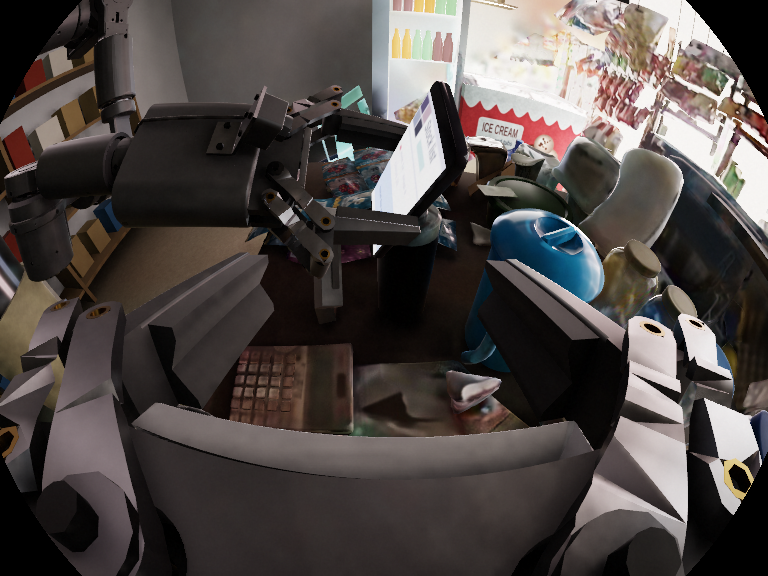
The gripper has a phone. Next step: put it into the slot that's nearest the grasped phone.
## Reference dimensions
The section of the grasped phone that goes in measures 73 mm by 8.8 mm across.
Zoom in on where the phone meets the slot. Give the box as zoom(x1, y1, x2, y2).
zoom(320, 50, 590, 320)
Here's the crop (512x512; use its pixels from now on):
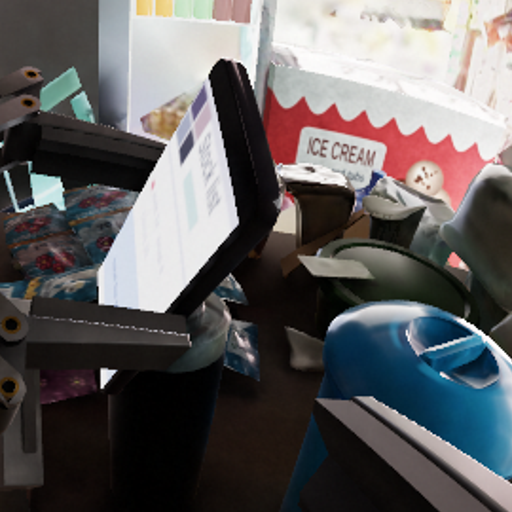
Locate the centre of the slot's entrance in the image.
(28, 399)
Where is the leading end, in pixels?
(104, 333)
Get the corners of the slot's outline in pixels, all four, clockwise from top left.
(19, 346), (34, 347), (37, 453), (22, 453)
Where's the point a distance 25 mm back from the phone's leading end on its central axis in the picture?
(119, 312)
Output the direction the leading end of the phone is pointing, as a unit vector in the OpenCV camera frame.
[-0.30, 0.23, 0.92]
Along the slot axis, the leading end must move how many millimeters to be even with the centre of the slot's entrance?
Hard to tell from this far: probably 74 to 112 mm. A closer look would settle it.
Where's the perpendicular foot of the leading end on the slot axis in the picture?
(83, 354)
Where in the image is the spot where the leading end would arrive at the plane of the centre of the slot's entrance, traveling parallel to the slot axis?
(44, 382)
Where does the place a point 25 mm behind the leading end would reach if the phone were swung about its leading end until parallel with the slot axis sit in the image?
(125, 317)
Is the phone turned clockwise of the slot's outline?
Yes.
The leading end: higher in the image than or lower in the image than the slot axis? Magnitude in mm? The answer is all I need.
13.1 mm higher
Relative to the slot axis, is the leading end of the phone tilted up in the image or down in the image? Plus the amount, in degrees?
5° down
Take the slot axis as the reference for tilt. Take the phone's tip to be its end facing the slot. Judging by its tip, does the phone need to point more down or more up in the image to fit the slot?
up
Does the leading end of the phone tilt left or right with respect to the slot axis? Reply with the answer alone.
Right
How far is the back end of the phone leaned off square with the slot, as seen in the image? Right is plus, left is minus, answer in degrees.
-8°
